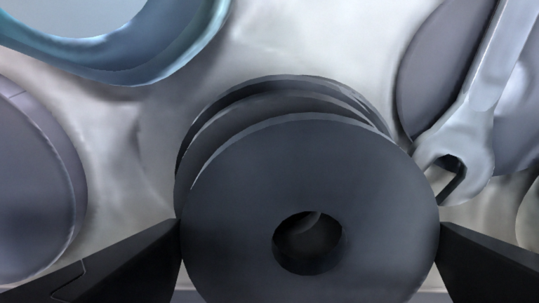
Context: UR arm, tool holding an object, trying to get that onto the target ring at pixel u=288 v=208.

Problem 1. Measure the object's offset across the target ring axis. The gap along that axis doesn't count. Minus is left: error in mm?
4.9 mm
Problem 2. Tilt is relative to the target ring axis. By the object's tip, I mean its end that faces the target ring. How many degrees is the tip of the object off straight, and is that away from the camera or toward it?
5°, away from the camera
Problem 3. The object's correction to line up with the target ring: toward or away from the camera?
Toward
